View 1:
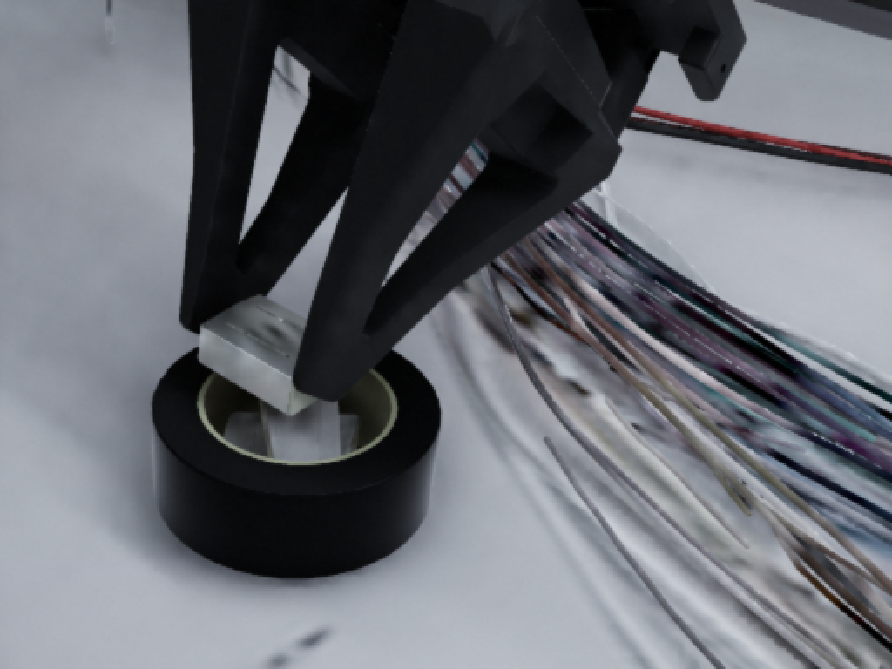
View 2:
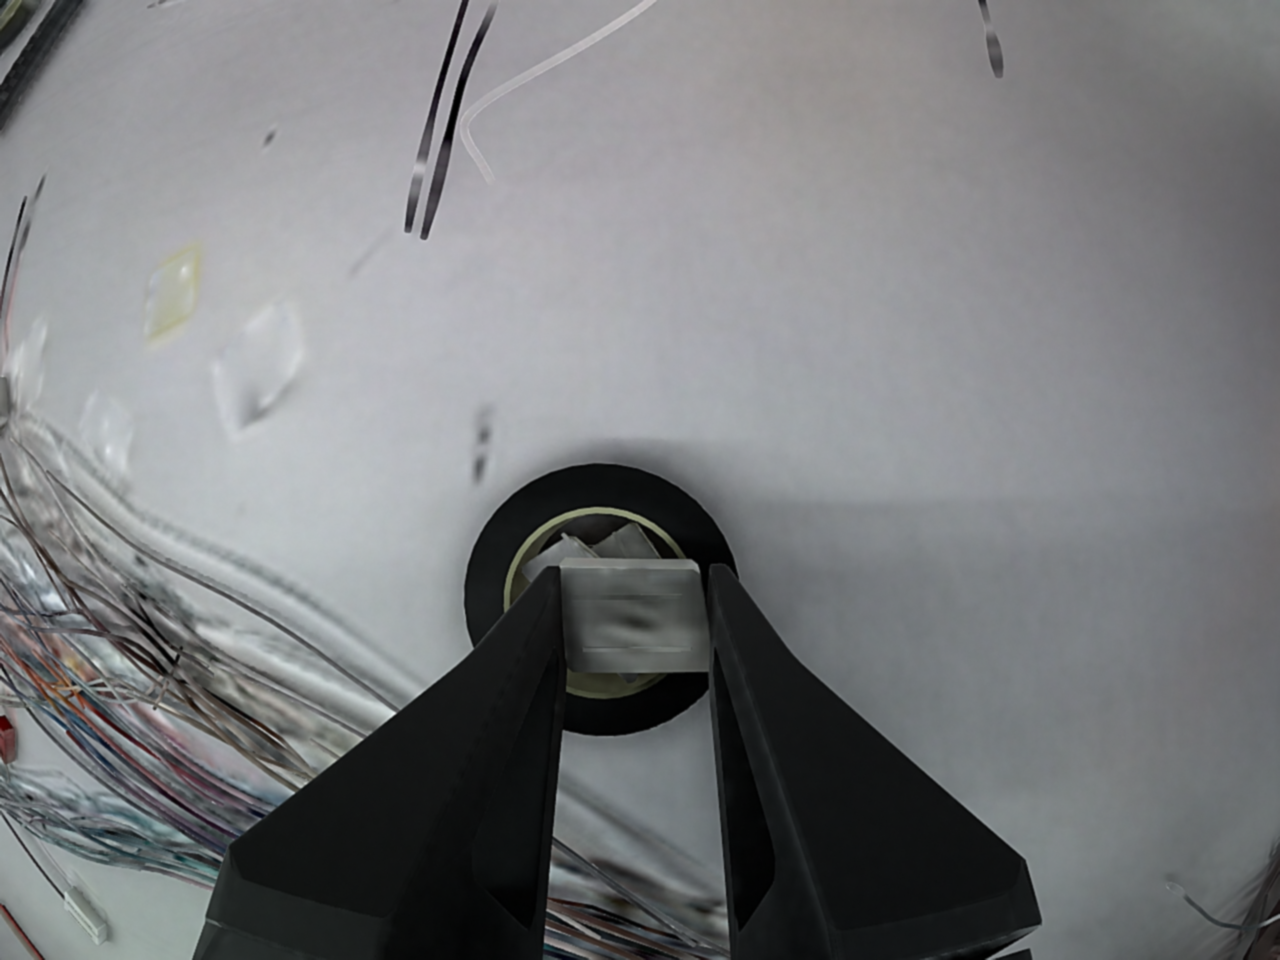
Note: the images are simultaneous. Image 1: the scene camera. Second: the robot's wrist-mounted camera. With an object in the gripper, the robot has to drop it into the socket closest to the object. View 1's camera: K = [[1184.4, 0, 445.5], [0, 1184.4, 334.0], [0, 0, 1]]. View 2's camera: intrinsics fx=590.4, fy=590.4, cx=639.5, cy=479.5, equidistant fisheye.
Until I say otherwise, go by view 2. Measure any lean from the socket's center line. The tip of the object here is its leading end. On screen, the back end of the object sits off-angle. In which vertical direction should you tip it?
Up
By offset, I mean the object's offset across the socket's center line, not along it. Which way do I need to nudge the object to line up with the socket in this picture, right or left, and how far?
Left, 7.7 mm
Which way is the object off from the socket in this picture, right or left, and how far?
Right, 7.7 mm
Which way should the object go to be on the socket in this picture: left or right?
left
